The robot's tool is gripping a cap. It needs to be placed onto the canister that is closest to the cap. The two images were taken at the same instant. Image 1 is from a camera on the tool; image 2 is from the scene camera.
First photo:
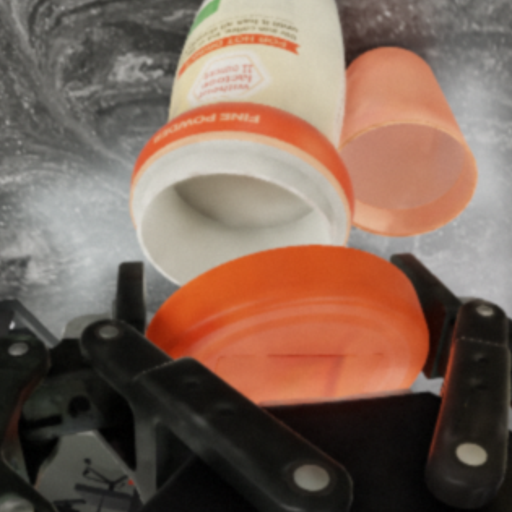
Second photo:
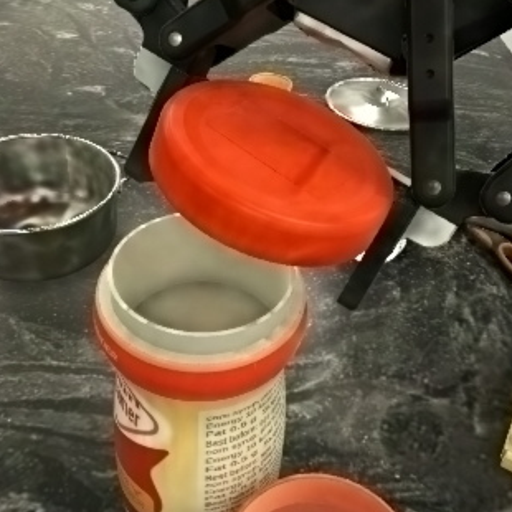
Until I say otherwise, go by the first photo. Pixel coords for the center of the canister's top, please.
(234, 245)
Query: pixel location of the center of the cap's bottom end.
(284, 343)
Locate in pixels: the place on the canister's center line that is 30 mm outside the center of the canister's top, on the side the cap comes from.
(219, 323)
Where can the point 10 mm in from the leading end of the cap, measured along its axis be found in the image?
(290, 374)
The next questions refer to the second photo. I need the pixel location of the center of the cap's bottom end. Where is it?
(268, 180)
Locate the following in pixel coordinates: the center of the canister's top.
(203, 266)
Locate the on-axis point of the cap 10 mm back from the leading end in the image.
(279, 154)
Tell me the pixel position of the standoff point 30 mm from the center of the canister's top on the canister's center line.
(204, 195)
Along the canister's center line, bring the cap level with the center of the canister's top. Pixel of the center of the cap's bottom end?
(260, 272)
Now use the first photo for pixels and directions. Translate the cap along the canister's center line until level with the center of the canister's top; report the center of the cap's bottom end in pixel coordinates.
(294, 238)
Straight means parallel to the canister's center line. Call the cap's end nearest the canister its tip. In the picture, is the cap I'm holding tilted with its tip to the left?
Yes
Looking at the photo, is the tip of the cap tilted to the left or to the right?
To the left.
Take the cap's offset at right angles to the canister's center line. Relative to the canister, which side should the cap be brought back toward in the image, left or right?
Left
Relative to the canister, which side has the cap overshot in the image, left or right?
Right
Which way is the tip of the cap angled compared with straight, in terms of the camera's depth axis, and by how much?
Away from the camera, 5°
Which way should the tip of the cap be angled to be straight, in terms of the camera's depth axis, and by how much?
Toward the camera, 5°
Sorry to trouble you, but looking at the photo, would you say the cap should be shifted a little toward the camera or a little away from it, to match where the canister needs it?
away
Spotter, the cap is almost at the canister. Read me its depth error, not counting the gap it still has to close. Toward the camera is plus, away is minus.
+7.2 mm
